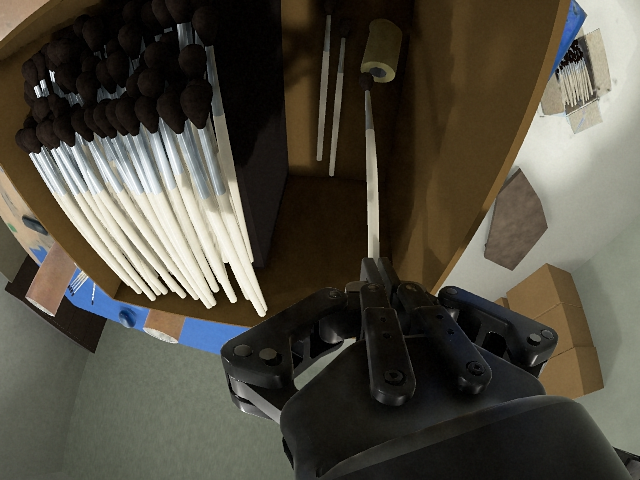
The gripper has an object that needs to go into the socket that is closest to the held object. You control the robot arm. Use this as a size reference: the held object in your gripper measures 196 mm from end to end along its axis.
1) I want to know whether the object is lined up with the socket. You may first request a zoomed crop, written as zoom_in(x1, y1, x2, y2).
zoom_in(320, 40, 420, 140)
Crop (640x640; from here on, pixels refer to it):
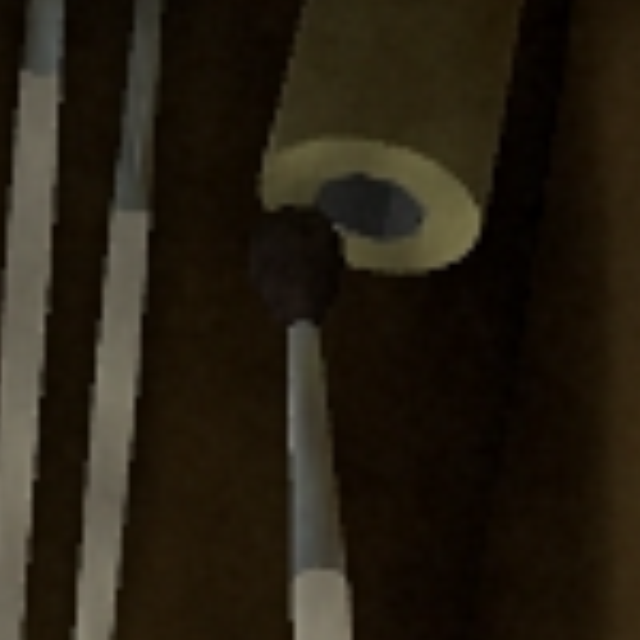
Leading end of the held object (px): (293, 220)
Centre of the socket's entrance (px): (370, 208)
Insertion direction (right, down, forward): [0.24, -0.97, 0.02]
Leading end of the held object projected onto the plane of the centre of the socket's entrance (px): (298, 199)
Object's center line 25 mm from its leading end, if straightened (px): (255, 375)

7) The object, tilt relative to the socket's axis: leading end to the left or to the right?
Left

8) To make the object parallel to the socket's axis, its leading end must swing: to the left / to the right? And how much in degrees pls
12 degrees right

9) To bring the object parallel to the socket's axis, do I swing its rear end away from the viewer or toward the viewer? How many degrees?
10 degrees away

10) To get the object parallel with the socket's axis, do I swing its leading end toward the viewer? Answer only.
Yes

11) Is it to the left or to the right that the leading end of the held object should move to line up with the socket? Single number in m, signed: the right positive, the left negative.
0.0091
